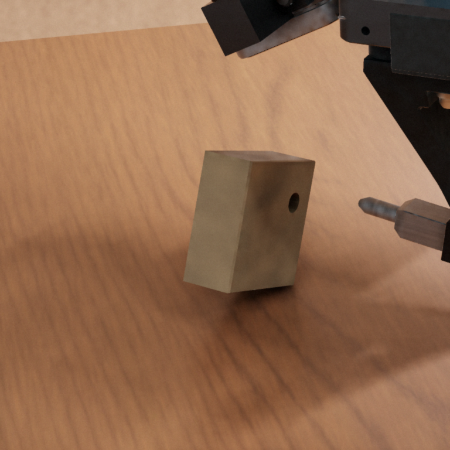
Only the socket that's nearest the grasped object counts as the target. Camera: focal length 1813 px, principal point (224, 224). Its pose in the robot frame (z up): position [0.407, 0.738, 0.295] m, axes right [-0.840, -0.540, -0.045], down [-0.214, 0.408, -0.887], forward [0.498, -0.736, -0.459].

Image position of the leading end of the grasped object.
(359, 202)

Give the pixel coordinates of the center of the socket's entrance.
(293, 202)

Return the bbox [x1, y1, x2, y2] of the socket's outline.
[288, 192, 299, 213]

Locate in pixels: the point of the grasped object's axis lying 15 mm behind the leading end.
(402, 216)

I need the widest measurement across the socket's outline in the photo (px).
21

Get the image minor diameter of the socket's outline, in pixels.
10

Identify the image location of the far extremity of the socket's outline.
(298, 203)

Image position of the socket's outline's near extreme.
(289, 201)

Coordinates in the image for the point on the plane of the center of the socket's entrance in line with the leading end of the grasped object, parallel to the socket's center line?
(299, 188)

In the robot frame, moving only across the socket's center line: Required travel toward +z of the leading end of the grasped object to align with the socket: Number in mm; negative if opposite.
-3.7

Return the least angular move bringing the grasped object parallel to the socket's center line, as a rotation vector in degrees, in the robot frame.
[0, 7, -4]

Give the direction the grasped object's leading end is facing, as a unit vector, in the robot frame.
[0.99, 0.07, 0.12]

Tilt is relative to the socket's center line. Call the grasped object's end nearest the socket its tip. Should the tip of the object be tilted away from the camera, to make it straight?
Yes

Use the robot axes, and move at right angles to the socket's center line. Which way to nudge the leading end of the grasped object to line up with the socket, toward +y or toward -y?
+y

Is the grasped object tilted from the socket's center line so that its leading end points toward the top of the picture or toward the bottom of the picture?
Up

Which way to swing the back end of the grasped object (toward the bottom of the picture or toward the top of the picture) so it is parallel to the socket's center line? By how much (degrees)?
4° up

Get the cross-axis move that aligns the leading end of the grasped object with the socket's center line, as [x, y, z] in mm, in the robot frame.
[0.0, 3.8, -3.7]

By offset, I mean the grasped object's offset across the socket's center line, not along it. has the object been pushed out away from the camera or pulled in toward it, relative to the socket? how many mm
pushed out away from the camera, 1.4 mm

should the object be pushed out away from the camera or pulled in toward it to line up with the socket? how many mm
pulled in toward the camera, 1.4 mm

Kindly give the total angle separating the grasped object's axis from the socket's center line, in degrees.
8
